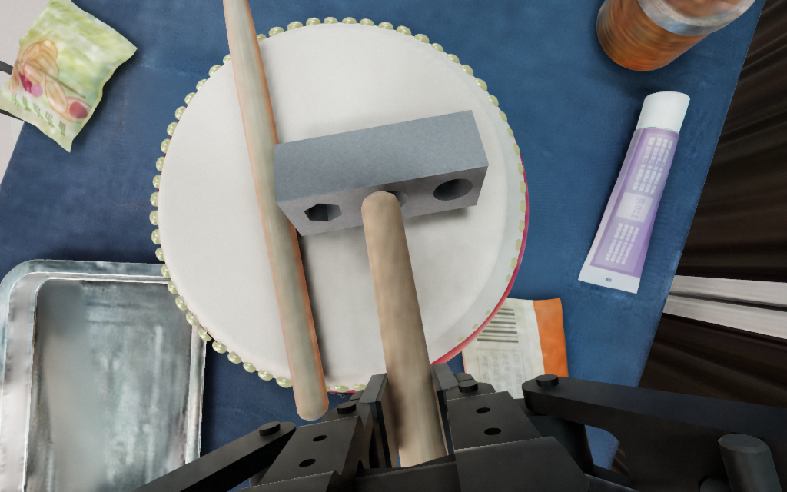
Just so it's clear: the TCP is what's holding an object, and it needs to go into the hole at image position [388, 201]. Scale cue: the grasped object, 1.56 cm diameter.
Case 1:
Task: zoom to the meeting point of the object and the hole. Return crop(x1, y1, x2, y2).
crop(270, 130, 490, 350)
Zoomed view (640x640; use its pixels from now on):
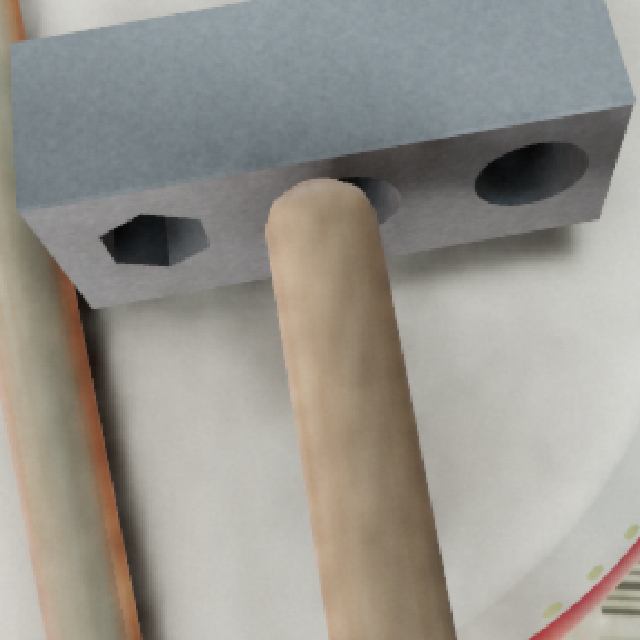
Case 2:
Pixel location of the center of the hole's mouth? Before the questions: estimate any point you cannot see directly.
(343, 208)
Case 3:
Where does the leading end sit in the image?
(315, 191)
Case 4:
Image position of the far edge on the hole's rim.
(347, 235)
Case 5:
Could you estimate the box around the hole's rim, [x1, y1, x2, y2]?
[286, 177, 400, 237]
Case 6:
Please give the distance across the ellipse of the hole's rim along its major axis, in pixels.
116 px
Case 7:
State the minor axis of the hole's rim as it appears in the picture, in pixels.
57 px
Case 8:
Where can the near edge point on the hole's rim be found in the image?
(339, 178)
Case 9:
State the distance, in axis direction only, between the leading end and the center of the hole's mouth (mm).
3.1 mm
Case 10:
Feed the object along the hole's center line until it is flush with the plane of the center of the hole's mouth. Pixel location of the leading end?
(312, 172)
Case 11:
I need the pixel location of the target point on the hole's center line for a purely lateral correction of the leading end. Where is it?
(347, 226)
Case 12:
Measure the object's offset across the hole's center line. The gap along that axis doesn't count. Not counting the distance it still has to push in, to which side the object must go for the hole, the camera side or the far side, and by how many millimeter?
To the far side, 11.8 mm.
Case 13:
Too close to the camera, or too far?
Too close.
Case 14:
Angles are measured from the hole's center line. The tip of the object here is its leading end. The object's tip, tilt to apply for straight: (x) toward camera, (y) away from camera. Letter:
y
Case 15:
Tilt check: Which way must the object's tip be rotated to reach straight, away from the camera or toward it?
The tip must be rotated 6° away from the camera.
